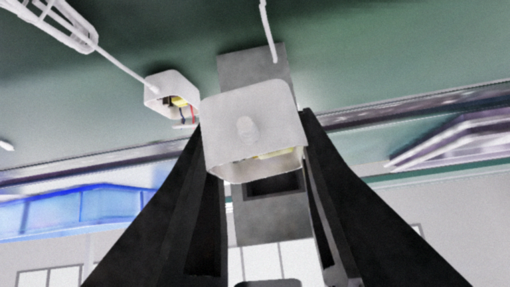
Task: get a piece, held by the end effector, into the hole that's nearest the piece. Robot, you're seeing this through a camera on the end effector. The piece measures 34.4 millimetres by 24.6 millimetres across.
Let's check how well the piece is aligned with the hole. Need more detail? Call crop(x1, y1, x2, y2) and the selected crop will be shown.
crop(200, 80, 360, 240)
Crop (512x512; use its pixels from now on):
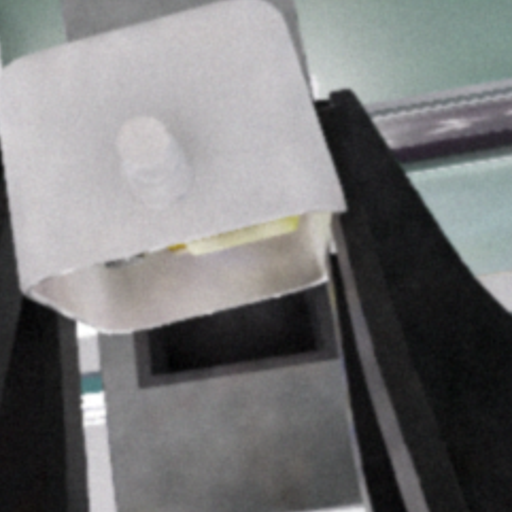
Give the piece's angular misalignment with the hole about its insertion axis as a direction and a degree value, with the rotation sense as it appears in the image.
anticlockwise 5 deg
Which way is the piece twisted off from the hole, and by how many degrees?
Counterclockwise, 5°
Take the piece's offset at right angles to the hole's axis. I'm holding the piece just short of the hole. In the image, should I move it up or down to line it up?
down
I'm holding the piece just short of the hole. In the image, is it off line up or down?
up
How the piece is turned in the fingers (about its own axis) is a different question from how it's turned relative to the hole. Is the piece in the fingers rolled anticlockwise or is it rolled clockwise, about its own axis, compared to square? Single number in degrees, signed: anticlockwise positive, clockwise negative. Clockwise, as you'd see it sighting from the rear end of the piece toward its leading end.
8
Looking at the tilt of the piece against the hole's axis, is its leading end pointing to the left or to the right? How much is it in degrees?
0 degrees
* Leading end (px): [201, 236]
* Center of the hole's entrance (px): [227, 299]
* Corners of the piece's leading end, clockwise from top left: [99, 187], [271, 142], [311, 288], [129, 333]
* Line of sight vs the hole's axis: 10 degrees
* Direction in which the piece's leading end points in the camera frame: [0.14, 0.26, 0.96]
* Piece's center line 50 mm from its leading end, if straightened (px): [150, 113]
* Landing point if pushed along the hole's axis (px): [223, 289]
